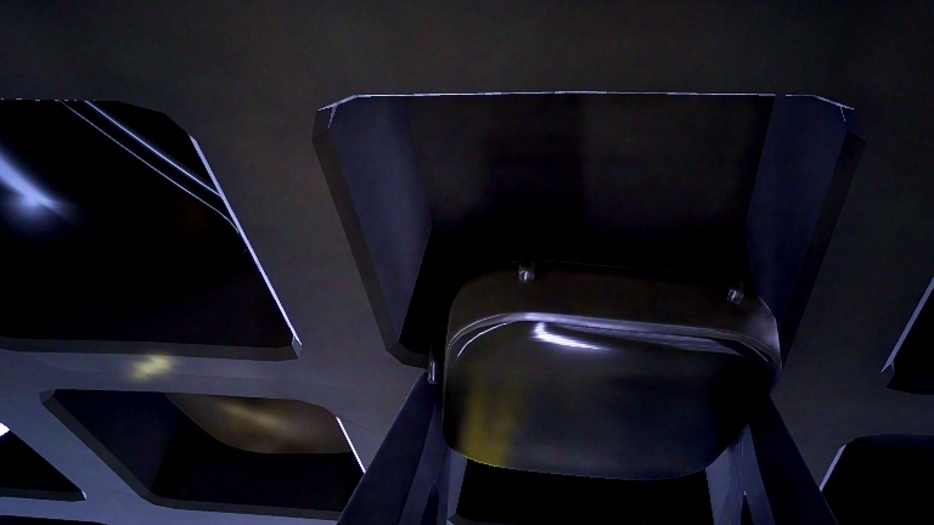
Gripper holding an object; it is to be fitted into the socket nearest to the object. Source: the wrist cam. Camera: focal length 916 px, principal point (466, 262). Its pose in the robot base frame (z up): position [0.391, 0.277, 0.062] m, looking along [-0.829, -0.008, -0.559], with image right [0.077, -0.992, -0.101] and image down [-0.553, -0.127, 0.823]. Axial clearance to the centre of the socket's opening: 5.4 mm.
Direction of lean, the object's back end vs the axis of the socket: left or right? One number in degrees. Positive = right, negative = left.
1
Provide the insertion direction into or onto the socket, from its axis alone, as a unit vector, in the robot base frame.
[0.00, 0.00, -1.00]
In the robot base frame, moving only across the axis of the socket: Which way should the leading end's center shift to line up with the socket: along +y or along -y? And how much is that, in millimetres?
4.3 mm +y
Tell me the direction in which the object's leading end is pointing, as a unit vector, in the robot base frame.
[0.04, 0.02, -1.00]
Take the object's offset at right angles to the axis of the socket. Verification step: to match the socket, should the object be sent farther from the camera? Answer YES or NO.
NO
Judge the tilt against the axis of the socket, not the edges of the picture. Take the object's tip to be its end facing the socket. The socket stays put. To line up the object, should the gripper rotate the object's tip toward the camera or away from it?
Rotate the tip 3° away from the camera.
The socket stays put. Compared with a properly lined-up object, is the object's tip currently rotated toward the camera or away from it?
The tip is rotated 3° toward the camera.
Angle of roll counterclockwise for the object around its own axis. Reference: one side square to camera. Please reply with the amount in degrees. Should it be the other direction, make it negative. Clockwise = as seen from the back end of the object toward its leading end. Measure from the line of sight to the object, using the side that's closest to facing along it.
-9
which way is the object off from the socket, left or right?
right
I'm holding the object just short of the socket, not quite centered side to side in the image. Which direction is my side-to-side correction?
Leftward.
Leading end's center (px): (594, 339)
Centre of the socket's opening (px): (577, 266)
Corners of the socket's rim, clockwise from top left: (298, 94), (882, 95), (772, 385), (394, 369)
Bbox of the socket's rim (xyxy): [298, 94, 882, 385]
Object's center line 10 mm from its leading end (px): (593, 405)
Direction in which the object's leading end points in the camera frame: [0.08, -0.85, 0.52]
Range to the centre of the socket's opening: 12.5 cm
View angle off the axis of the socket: 56°
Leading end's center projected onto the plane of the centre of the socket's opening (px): (595, 307)
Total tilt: 3°
